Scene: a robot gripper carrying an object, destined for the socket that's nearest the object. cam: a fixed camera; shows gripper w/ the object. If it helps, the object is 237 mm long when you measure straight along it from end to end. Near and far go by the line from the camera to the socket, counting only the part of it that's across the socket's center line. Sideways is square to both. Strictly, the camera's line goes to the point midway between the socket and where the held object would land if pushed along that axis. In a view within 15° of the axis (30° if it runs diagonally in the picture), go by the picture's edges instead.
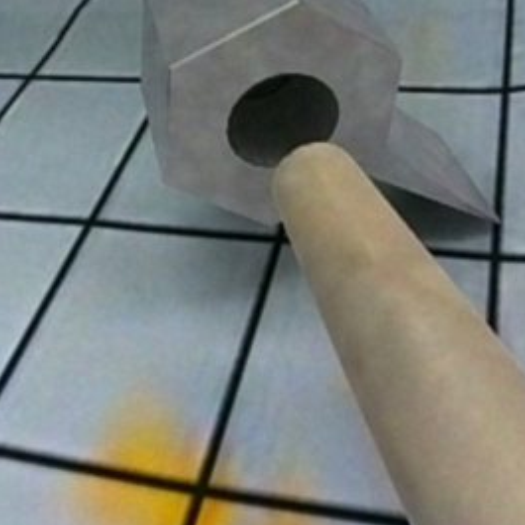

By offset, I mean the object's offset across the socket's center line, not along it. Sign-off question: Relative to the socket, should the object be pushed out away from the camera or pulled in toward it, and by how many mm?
Out away from the camera, 2 mm
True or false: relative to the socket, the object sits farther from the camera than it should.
False
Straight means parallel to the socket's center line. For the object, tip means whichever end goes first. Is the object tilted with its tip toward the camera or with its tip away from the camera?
It's tilted 13° with its tip away from the camera.
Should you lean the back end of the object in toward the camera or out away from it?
away
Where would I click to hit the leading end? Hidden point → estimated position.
(313, 179)
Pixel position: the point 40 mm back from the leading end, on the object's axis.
(418, 363)
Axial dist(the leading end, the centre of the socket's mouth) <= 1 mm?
no
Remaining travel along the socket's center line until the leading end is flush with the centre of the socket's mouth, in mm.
16 mm
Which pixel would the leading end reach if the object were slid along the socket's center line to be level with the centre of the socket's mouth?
(282, 112)
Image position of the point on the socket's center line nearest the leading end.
(314, 190)
